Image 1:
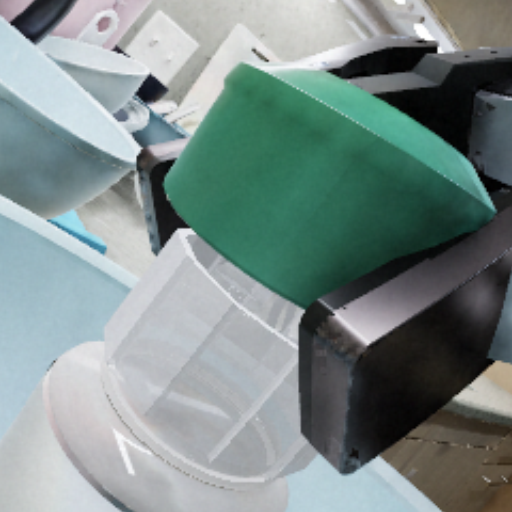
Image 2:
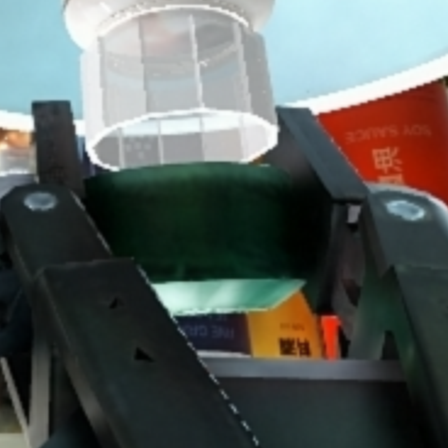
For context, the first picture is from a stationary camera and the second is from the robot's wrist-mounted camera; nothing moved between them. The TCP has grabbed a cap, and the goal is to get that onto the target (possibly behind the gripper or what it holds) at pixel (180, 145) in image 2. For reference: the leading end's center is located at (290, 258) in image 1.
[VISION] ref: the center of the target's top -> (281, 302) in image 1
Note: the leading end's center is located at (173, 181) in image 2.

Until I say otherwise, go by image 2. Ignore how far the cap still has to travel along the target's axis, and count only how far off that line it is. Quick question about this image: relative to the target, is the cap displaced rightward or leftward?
It's displaced leftward.

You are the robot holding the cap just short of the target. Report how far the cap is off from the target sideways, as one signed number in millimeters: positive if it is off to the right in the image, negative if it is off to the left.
-2 mm

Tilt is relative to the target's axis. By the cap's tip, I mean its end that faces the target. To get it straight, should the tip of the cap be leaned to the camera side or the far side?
Lean it 7° to the far side.
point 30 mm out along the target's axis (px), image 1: (407, 129)
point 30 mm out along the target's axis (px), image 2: (199, 316)
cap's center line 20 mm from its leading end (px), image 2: (186, 295)
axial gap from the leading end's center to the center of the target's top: 6 mm
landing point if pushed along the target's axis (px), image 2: (170, 150)
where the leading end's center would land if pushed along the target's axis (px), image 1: (265, 291)

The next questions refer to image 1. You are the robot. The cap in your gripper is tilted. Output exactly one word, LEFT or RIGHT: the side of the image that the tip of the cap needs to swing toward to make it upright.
LEFT
